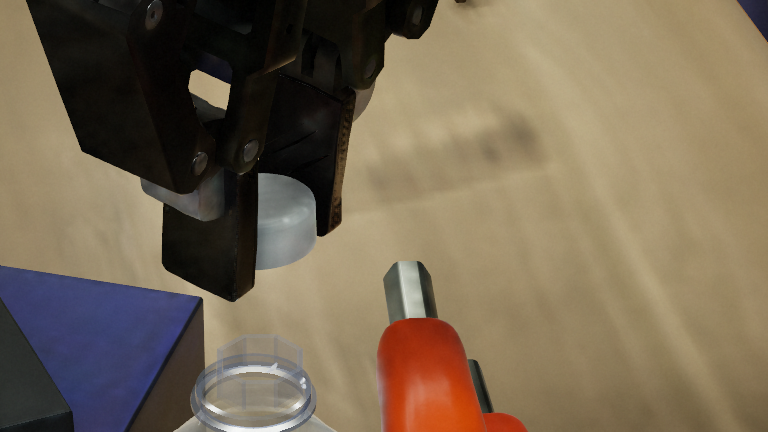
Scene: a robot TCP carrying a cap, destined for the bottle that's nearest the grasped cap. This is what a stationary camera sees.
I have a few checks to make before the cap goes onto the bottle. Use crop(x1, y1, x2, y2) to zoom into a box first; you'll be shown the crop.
crop(110, 142, 400, 432)
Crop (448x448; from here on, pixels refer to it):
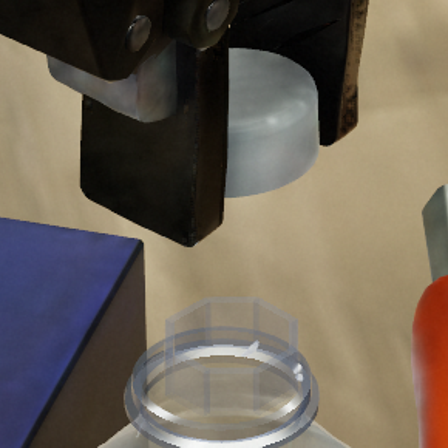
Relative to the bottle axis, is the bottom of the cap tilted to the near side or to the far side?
near side
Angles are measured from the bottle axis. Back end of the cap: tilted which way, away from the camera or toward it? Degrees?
Away from the camera, 2.4°
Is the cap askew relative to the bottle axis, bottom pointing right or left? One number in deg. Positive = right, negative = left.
4.2
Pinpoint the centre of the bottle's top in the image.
[232, 334]
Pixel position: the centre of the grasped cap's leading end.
[230, 152]
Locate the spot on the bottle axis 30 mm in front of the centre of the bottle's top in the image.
[231, 167]
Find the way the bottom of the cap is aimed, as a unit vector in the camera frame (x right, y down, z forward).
[0.05, 0.87, 0.49]
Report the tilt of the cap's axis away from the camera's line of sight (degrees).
60.3°
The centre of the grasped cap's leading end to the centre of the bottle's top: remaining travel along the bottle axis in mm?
32.7 mm
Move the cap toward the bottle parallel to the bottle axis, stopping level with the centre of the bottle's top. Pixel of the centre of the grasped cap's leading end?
[230, 335]
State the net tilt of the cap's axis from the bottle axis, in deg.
4.8°
